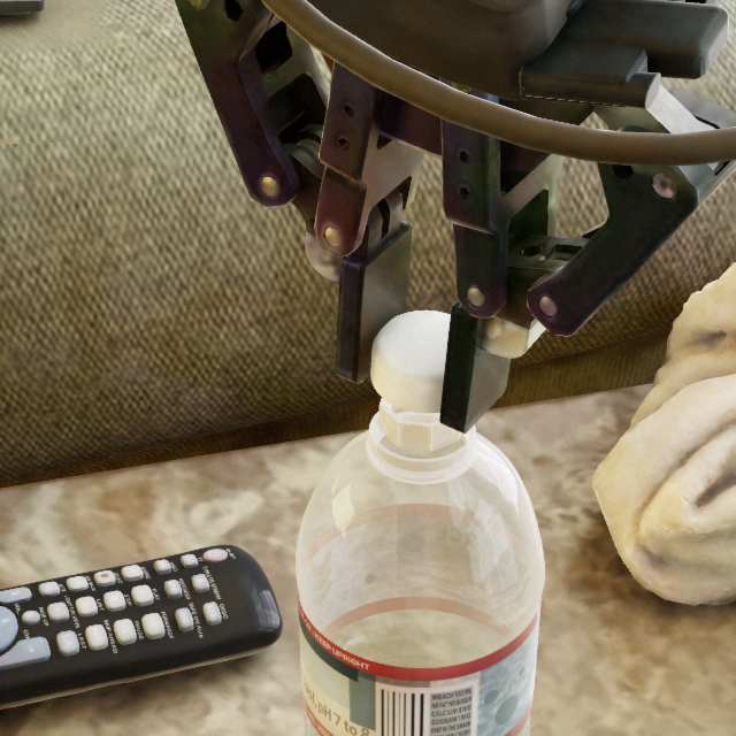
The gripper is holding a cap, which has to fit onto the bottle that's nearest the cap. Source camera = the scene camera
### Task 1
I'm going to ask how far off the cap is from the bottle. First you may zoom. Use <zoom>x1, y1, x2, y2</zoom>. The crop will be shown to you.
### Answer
<zoom>320, 290, 510, 480</zoom>
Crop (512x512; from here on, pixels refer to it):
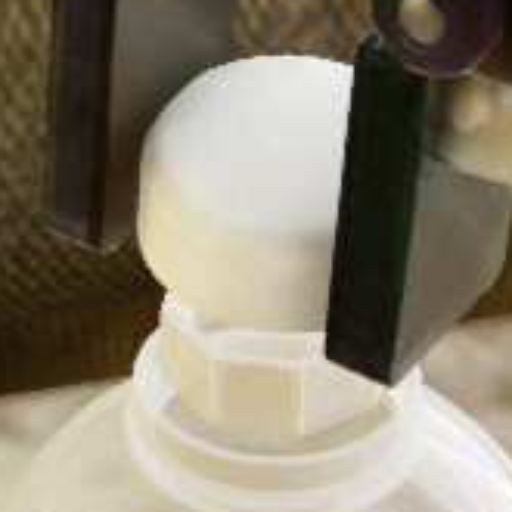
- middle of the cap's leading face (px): (285, 231)
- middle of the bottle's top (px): (277, 297)
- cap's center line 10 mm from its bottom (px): (288, 151)
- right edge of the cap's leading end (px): (432, 236)
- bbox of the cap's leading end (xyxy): [137, 131, 432, 335]
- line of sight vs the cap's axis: 46 degrees
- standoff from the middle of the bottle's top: 6 mm
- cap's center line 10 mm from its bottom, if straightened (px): (286, 142)
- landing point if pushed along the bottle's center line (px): (284, 282)
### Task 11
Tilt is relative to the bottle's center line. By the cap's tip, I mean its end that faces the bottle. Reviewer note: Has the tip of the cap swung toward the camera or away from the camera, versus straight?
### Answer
The tip has swung 7° away from the camera.
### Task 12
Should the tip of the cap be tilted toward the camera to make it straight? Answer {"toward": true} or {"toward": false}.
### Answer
{"toward": true}
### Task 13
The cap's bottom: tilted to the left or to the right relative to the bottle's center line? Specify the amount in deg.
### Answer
left, 1 degree
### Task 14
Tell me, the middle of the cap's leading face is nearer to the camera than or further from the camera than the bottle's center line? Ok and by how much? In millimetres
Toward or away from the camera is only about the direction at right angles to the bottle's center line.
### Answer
further, 2 mm
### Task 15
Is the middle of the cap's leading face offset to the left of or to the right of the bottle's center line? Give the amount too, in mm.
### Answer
right, 1 mm
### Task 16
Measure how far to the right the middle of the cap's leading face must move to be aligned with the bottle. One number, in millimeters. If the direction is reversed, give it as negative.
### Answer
-1
